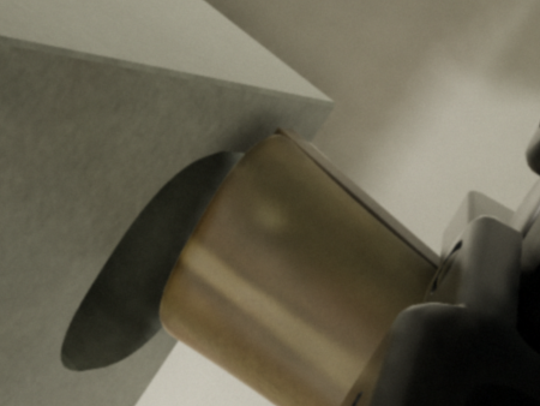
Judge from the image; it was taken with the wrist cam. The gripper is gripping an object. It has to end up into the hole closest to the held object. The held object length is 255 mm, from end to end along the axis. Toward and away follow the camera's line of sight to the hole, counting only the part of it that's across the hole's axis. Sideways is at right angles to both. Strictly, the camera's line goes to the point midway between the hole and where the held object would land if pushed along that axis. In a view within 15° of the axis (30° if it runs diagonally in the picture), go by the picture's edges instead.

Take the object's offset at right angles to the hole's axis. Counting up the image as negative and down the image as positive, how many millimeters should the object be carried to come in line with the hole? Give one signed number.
+9.9 mm
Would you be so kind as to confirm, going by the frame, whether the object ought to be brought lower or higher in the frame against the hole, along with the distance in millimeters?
Lower, 9.9 mm
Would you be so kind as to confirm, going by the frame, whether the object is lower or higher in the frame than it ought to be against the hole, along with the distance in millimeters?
Higher, 9.9 mm
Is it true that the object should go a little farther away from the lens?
No
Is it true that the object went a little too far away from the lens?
Yes
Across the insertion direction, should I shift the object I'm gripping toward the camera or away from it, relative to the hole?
I should shift it toward the camera.
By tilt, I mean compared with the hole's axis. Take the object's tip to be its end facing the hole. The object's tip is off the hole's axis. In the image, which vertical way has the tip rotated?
Down
